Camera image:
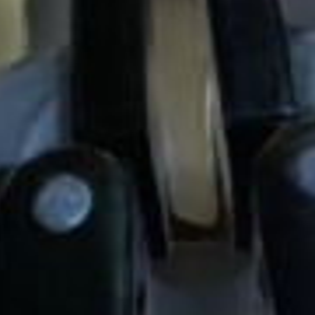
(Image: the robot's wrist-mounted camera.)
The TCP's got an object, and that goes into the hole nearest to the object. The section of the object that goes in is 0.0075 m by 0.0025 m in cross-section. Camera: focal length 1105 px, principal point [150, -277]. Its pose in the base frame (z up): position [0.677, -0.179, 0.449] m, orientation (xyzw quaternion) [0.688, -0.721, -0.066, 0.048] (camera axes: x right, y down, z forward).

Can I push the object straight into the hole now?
Not yet. Roll the object 19° anticlockwise, as seen from its rear end. Then slide it straight in.
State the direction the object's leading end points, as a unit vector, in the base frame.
[-0.89, -0.02, -0.45]
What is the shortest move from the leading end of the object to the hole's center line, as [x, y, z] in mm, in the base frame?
[0.0, 0.1, 0.0]
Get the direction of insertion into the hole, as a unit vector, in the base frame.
[-0.90, 0.00, -0.44]
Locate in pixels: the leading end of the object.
[194, 215]
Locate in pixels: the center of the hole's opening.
[194, 223]
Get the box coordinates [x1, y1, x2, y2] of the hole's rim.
[159, 205, 229, 242]
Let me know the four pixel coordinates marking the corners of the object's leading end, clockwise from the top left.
[175, 202], [218, 214], [213, 229], [170, 216]
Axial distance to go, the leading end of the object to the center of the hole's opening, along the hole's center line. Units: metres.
0.0021 m
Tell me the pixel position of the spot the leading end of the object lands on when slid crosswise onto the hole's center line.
[193, 215]
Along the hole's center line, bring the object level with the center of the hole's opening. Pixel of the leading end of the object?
[194, 223]
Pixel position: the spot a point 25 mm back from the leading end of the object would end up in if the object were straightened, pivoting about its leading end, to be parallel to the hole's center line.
[188, 116]
